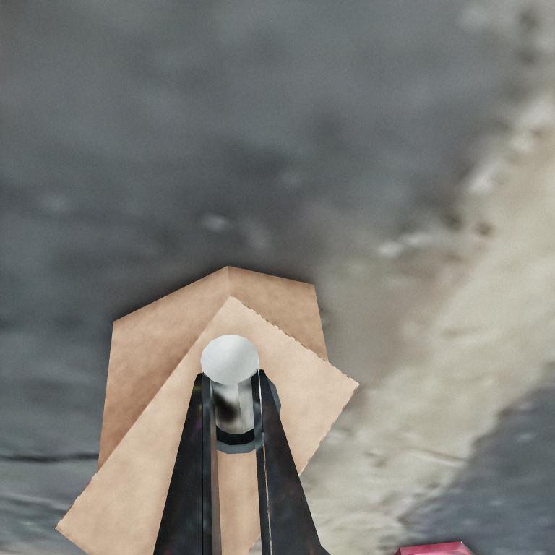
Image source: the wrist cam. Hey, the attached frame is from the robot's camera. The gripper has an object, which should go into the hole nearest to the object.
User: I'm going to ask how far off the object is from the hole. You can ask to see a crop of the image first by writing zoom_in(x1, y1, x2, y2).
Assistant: zoom_in(160, 320, 350, 510)
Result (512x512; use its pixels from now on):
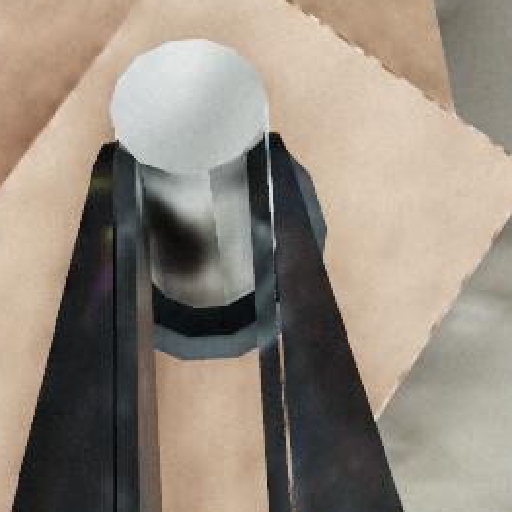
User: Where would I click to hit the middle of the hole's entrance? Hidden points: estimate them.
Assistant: [205, 236]
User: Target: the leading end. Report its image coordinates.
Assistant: [208, 244]
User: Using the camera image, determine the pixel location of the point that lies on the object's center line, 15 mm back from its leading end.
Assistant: [191, 128]
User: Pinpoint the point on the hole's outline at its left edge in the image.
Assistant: [105, 235]
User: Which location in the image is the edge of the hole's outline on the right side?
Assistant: [304, 236]
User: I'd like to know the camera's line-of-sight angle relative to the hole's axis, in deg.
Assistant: 5.7°
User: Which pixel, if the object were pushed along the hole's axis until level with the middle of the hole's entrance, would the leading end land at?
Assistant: [208, 265]
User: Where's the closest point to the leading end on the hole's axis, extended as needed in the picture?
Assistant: [204, 210]
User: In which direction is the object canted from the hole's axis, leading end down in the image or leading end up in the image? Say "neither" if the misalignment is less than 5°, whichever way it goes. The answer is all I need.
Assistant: down
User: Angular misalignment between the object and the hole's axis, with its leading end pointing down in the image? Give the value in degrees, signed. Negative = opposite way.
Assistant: 21.3
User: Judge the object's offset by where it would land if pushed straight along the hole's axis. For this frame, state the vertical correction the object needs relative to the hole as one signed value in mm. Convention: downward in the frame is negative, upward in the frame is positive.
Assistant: +2.2 mm
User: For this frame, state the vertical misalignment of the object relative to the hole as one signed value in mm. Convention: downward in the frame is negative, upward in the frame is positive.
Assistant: -2.2 mm
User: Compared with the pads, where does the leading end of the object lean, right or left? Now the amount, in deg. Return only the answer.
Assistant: right, 0.6°
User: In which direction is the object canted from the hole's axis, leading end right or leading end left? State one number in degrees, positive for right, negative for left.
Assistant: 4.1
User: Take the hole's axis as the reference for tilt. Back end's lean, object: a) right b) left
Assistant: b
